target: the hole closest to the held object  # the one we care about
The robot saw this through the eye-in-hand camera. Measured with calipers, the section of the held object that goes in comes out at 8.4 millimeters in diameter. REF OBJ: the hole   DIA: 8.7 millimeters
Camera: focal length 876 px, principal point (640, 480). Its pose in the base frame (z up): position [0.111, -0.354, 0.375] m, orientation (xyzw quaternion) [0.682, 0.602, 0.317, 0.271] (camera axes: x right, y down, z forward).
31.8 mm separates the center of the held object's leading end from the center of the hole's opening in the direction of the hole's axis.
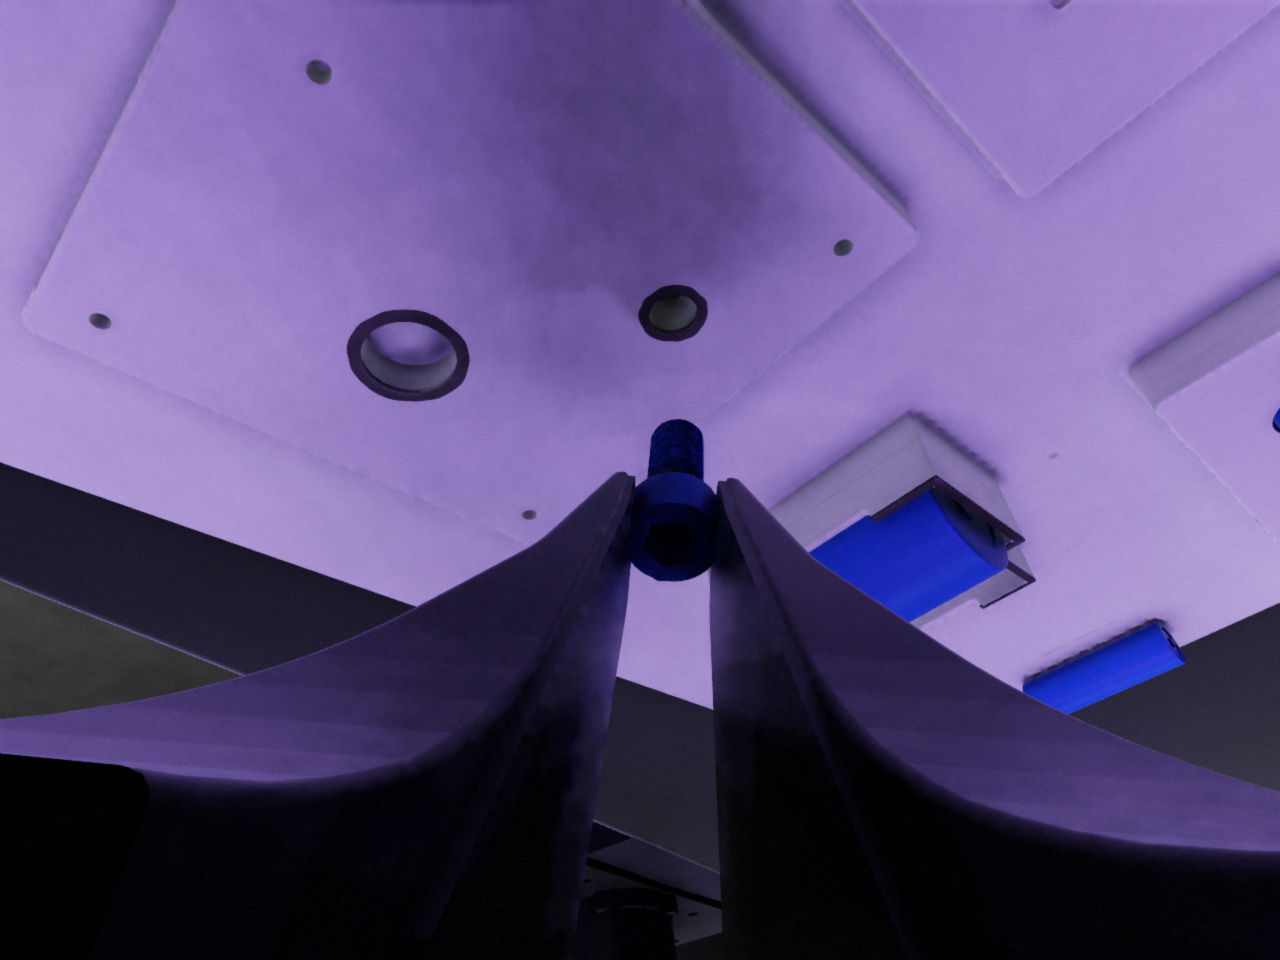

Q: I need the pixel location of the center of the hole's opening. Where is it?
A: (673, 314)
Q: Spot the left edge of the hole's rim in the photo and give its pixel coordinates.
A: (649, 319)
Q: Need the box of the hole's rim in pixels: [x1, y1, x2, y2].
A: [649, 294, 697, 333]
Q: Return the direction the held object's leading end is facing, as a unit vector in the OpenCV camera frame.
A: [0.06, -0.52, 0.85]
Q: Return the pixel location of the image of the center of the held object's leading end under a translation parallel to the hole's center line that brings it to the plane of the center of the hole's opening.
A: (654, 314)
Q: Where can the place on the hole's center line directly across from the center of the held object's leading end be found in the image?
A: (699, 439)
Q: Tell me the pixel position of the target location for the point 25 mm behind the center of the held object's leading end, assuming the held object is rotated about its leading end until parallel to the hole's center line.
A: (701, 569)
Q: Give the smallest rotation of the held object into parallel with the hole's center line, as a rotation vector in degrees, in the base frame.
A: [-8, 18, 0]
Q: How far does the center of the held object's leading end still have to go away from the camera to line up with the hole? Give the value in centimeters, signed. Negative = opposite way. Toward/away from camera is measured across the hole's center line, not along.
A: 0.1
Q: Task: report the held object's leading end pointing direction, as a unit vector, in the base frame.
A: [0.31, 0.14, -0.94]
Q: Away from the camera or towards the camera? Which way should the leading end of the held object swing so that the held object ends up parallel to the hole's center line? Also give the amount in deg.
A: Towards, 19 degrees
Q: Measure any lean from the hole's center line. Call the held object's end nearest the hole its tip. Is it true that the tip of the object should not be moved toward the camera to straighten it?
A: No
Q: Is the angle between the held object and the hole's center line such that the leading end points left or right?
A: Right
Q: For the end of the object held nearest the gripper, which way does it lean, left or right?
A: left
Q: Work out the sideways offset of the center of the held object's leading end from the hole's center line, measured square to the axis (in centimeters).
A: 0.4 cm
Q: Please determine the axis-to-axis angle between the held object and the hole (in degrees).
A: 20 degrees
